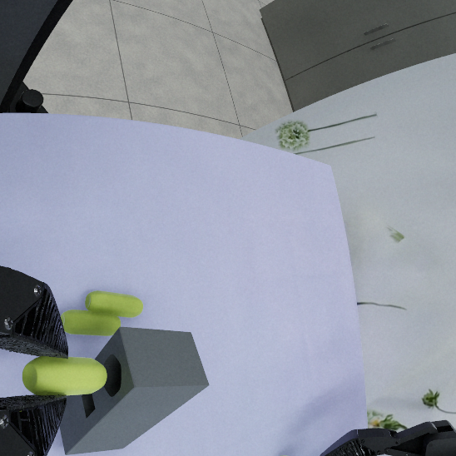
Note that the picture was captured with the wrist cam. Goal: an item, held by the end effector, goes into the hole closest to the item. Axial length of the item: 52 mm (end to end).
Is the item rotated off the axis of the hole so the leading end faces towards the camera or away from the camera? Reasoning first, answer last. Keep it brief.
If it were straight, the item would be seen about 64° from end-on
It's seen about 42° from end-on
Its back end leans 64 - 42 = 22° towards the camera, so its leading end points away from the camera
Answer: Away

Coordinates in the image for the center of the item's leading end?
(98, 375)

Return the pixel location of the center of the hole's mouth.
(111, 375)

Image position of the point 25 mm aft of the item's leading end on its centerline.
(68, 376)

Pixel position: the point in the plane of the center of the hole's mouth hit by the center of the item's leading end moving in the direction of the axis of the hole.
(111, 375)
